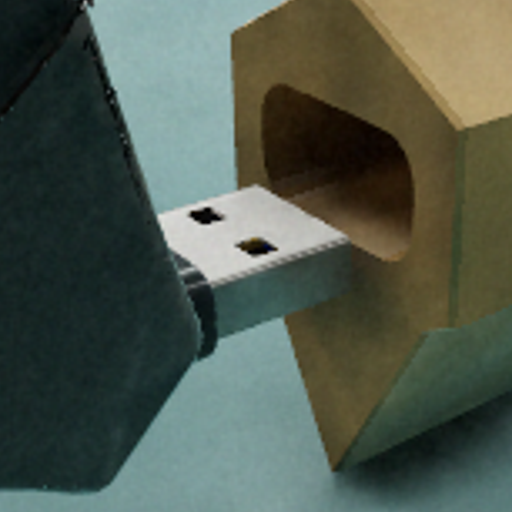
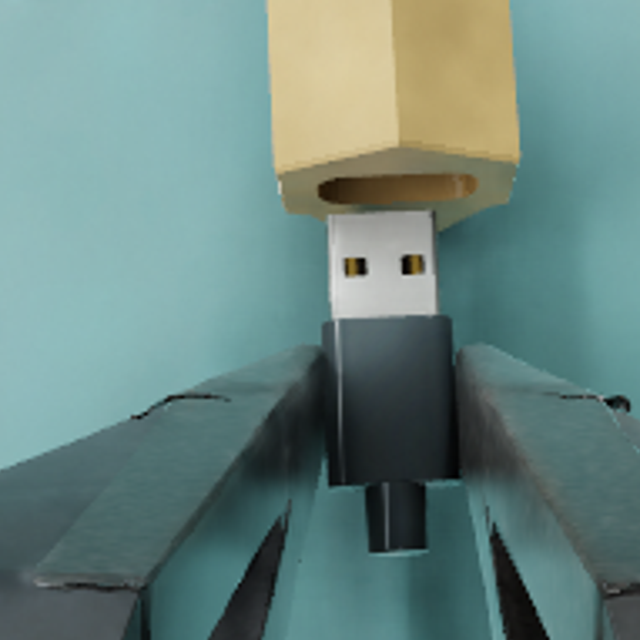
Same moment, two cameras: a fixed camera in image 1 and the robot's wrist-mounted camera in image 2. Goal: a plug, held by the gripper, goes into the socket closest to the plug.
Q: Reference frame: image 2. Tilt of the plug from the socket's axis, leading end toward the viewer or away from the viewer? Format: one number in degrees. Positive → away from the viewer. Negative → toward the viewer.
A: 1
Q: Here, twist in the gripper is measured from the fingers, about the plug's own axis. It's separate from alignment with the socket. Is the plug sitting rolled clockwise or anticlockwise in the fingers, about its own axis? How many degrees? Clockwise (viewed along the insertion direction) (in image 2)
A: clockwise, 1°
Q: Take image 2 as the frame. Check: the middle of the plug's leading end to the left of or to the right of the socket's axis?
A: left
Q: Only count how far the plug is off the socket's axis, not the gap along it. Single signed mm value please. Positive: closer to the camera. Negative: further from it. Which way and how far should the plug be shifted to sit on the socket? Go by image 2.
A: 5.5
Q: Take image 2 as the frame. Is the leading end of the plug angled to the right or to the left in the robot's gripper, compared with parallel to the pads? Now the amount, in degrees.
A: left, 3°
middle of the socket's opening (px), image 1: [332, 170]
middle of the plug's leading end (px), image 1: [299, 236]
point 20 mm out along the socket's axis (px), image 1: [84, 252]
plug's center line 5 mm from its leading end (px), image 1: [243, 255]
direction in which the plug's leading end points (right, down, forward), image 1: [0.82, -0.33, 0.47]
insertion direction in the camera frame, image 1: [0.81, -0.35, 0.47]
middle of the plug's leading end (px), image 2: [381, 218]
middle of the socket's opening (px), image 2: [397, 189]
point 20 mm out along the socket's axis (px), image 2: [408, 372]
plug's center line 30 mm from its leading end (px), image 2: [395, 488]
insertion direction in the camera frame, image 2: [-0.07, -0.98, 0.17]
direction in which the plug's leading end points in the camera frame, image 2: [-0.06, -0.98, 0.19]
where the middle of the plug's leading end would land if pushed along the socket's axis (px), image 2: [380, 204]
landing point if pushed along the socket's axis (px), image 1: [316, 230]
